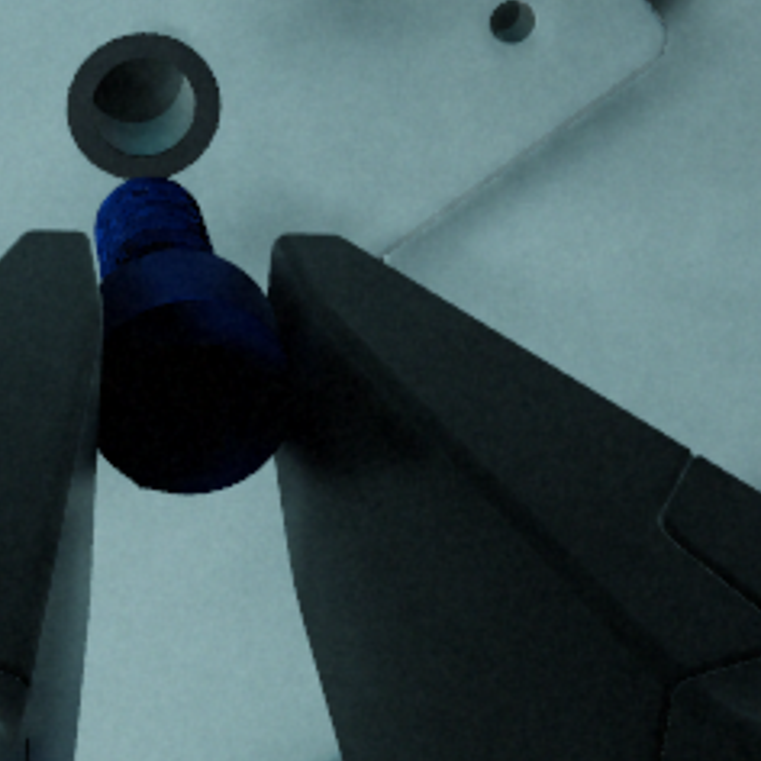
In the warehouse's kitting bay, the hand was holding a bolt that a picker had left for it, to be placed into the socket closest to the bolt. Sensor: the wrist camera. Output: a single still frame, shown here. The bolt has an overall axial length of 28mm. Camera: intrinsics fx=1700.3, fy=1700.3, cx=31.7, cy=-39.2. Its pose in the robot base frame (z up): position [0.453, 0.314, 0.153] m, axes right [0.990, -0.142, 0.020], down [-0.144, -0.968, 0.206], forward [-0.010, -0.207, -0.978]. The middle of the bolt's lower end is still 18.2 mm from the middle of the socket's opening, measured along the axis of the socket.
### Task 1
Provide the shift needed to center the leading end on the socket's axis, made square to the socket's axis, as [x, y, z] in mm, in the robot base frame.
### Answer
[1.7, 3.3, 0.0]
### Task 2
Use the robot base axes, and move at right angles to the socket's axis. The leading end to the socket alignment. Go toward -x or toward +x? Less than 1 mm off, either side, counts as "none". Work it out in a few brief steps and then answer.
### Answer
Move to the right ≈ 2.1 mm, along [0.99, 0.12, 0.00]
Move away from the viewer ≈ -3.1 mm, along [0.12, -0.99, 0.00]
x: 2.1 × 0.99 + -3.1 × 0.12 = 1.7 mm
Answer: +x
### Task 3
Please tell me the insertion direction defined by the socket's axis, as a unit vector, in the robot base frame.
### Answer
[0.00, 0.00, -1.00]
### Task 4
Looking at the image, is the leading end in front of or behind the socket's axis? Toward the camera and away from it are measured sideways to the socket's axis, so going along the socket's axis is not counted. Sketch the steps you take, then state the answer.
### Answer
Leading end at (147,224), socket at (143,108)
Gap along the axis ≈ 18.2 mm
Pushed straight in, it lands at (129,148)
Its miss has a component of 34.9 px away from the viewer
Scale that way ≈ 11.27 px/mm
Offset = 34.9 / 11.27 = 3.1 mm
Answer: behind
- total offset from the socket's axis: 3.7 mm
